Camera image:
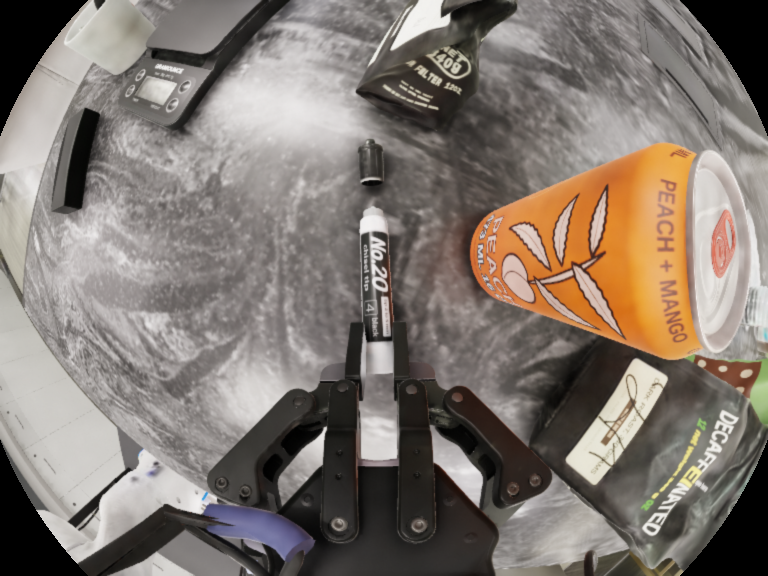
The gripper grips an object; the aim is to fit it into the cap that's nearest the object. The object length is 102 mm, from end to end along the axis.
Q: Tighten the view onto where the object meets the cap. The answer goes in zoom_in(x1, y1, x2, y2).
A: zoom_in(310, 170, 420, 280)
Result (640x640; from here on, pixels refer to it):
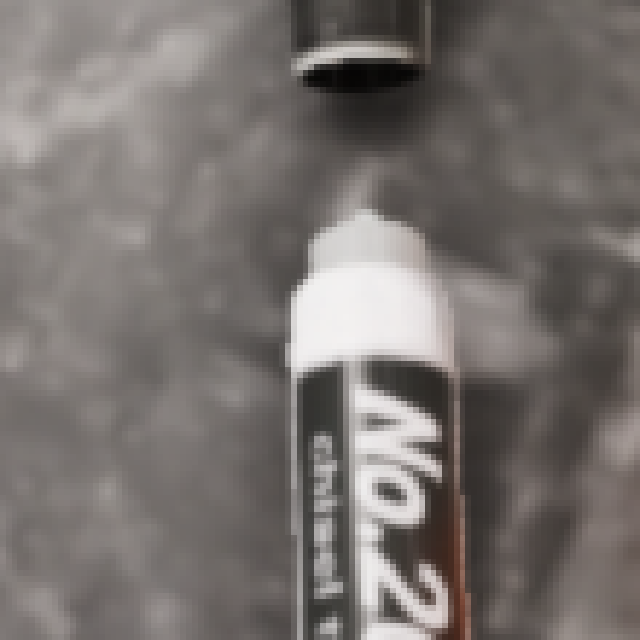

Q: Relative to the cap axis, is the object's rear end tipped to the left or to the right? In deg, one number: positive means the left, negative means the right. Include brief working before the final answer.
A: Leading end at (366, 213)
30 mm back along its center line: (376, 466)
If it were straight, that would be at (381, 482)
The difference has a component of 3.5 px to the left
At about 9.38 px/mm, that's 3.5 / 9.38 = 0.4 mm
Its rear end leans asin(0.4 / 30) = 1° that way, so its leading end points to the right
So: 1

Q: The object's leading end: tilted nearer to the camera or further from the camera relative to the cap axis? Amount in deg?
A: 17° further

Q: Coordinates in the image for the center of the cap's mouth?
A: (361, 76)

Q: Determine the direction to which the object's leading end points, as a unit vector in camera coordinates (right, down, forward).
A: [-0.05, -0.98, 0.21]

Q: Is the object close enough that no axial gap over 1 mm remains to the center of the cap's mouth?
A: no

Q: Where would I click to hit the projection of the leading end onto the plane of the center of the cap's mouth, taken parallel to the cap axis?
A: (359, 76)
